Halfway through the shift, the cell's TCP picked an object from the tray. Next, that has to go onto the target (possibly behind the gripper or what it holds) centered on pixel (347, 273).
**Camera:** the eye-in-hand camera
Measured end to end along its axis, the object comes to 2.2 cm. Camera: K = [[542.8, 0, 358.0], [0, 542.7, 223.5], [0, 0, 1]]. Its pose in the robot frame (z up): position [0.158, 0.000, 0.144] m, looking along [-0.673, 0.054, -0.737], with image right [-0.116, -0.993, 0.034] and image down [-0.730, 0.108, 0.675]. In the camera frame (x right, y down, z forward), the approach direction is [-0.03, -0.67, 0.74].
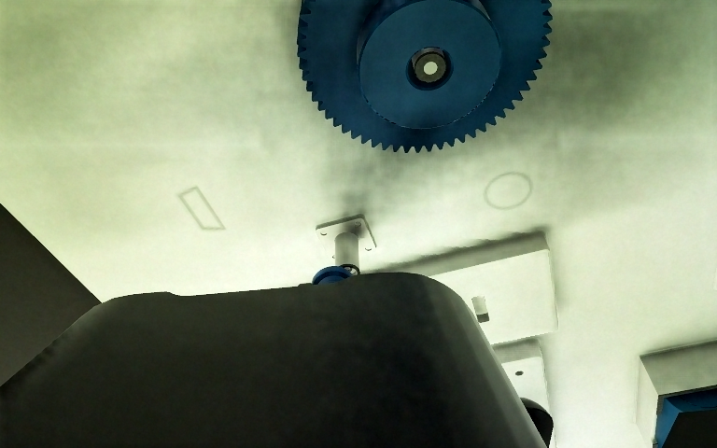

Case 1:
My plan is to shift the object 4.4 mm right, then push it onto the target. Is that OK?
No. Swing the object's back end 20° away from the camera, pivoting on its leading end. Then make that move, and push it straight on.

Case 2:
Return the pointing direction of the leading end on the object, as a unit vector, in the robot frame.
[-0.34, 0.03, -0.94]

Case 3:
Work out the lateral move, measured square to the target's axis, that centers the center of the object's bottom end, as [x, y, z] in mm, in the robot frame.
[-0.4, -4.4, 0.0]

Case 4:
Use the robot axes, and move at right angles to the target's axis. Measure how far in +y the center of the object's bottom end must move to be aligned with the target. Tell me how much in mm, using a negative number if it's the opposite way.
-4.4

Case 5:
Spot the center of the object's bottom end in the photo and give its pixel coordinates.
(334, 285)

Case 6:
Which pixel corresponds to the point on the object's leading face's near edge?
(333, 264)

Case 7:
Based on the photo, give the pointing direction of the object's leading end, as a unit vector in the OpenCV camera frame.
[-0.03, -0.38, 0.92]

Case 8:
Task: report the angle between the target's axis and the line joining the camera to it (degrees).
48°

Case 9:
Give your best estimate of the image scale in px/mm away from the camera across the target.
2.1

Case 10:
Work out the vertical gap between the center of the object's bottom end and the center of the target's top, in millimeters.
4.9 mm

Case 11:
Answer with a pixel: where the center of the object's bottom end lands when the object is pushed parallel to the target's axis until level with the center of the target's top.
(334, 274)

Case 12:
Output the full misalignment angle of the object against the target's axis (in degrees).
20°
